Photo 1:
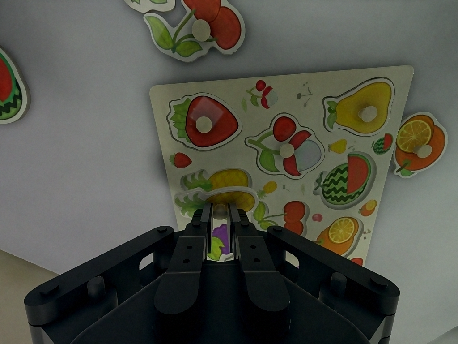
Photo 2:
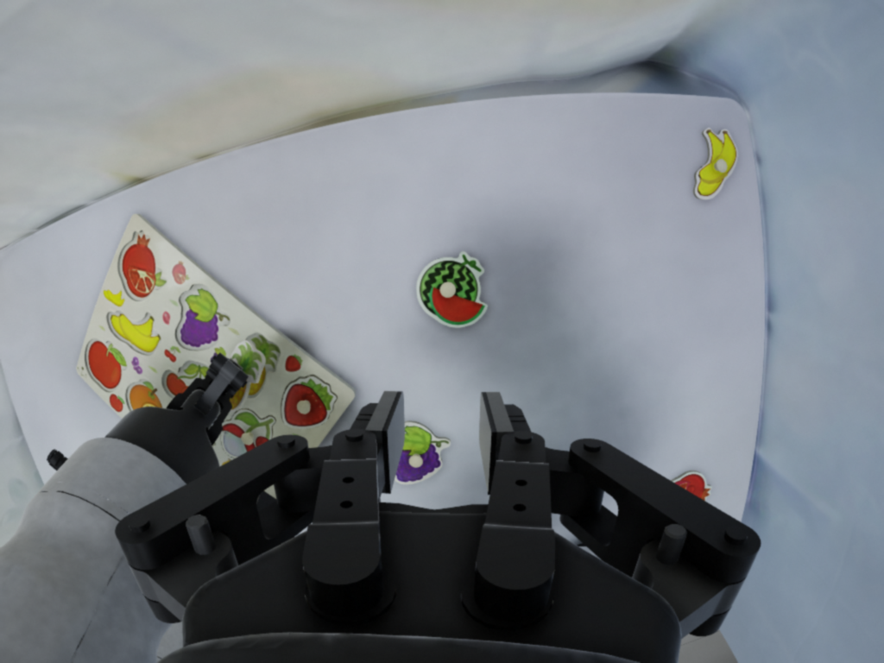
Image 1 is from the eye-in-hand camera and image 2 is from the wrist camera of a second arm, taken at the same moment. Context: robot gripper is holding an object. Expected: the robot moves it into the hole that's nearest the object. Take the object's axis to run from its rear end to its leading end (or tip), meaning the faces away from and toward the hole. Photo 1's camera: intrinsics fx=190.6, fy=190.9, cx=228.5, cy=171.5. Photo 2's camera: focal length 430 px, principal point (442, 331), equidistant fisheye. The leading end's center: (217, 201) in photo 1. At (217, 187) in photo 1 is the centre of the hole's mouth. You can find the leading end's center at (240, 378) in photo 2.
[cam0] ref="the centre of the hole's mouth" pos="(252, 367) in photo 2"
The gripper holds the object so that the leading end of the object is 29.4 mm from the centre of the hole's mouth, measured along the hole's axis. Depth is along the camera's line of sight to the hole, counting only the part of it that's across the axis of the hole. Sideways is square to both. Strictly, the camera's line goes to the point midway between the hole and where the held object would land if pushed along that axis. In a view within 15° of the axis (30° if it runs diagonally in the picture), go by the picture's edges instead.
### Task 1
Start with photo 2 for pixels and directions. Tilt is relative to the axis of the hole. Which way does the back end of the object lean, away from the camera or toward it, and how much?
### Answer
Away from the camera, 5 degrees.
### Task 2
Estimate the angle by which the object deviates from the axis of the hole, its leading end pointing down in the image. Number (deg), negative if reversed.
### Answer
+23
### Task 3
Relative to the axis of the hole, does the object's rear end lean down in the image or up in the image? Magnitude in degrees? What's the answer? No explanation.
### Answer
up, 23 degrees
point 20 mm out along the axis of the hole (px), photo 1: (217, 197)
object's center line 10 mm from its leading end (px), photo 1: (217, 211)
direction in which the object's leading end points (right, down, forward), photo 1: [-0.03, -0.70, 0.71]
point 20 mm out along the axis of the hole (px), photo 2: (243, 373)
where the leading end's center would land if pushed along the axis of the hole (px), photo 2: (253, 368)
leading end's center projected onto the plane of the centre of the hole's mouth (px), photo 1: (216, 185)
